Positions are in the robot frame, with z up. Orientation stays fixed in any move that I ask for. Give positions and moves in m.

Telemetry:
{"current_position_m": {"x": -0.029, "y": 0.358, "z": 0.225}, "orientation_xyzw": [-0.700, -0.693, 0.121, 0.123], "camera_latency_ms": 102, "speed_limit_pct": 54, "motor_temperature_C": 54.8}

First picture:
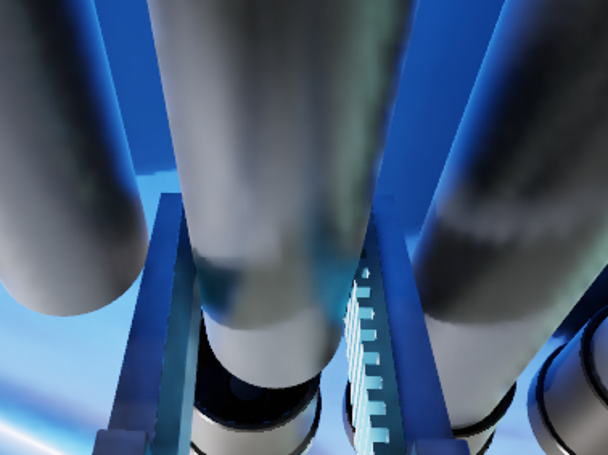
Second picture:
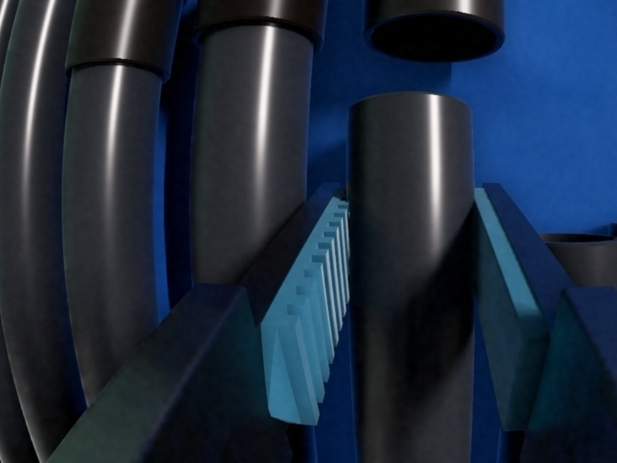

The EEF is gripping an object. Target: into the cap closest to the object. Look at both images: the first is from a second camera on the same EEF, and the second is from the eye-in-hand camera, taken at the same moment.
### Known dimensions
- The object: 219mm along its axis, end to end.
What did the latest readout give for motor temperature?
54.8 C
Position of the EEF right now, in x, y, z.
{"x": -0.029, "y": 0.358, "z": 0.225}
